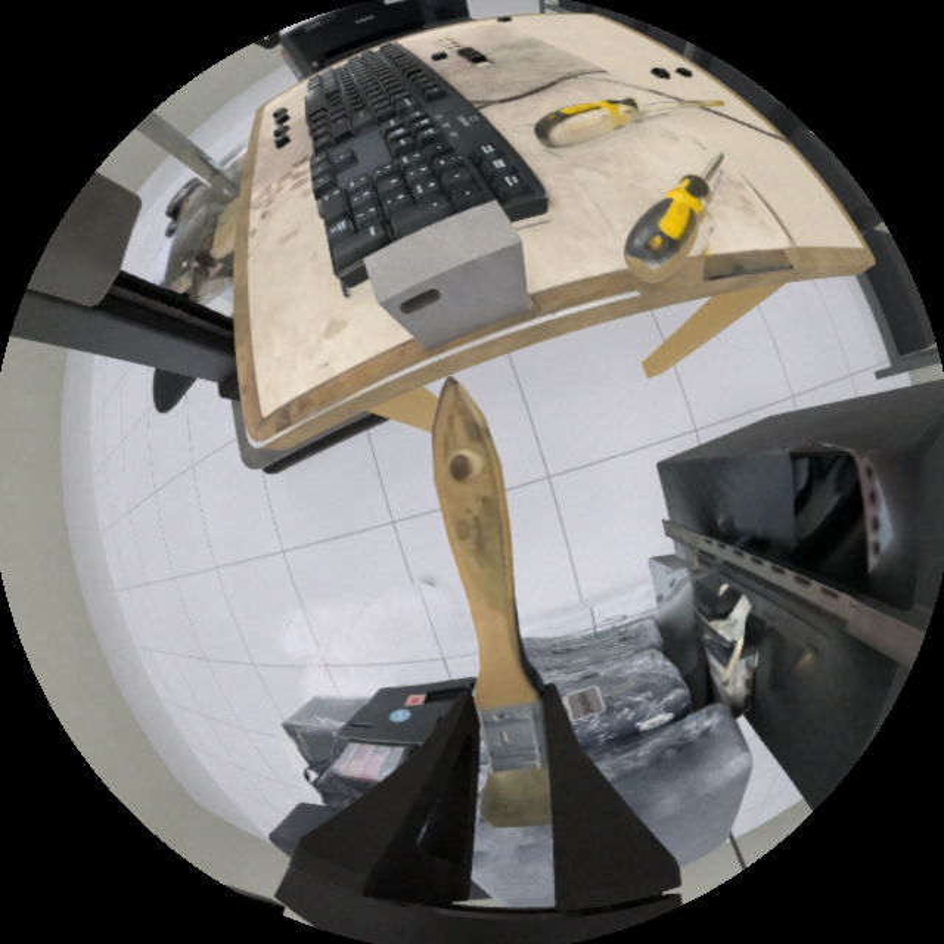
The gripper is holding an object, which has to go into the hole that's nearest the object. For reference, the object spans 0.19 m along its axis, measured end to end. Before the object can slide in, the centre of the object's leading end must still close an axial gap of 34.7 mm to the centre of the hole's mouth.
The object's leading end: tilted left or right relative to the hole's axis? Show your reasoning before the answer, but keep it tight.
Leading end at [450, 378]
50 mm back along its center line: [476, 519]
If it were straight, that would be at [500, 511]
The difference has a component of 24.0 px left
At about 3.02 px/mm, that's 24.0 / 3.02 = 7.9 mm
Its rear end leans asin(7.9 / 50) = 9° that way, so its leading end points right
Final answer: Right

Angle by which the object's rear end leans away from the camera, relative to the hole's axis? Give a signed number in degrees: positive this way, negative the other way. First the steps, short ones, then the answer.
If it were straight, the object would be seen about 71° from end-on
It's seen about 63° from end-on
Its rear end leans 71 - 63 = 8° towards the camera, so its leading end points away from the camera
Final answer: -8
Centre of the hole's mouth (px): [420, 301]
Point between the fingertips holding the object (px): [510, 697]
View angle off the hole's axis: 57°
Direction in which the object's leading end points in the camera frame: [-0.18, -0.97, 0.18]
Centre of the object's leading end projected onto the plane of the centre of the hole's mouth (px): [421, 302]
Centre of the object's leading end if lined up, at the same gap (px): [449, 378]
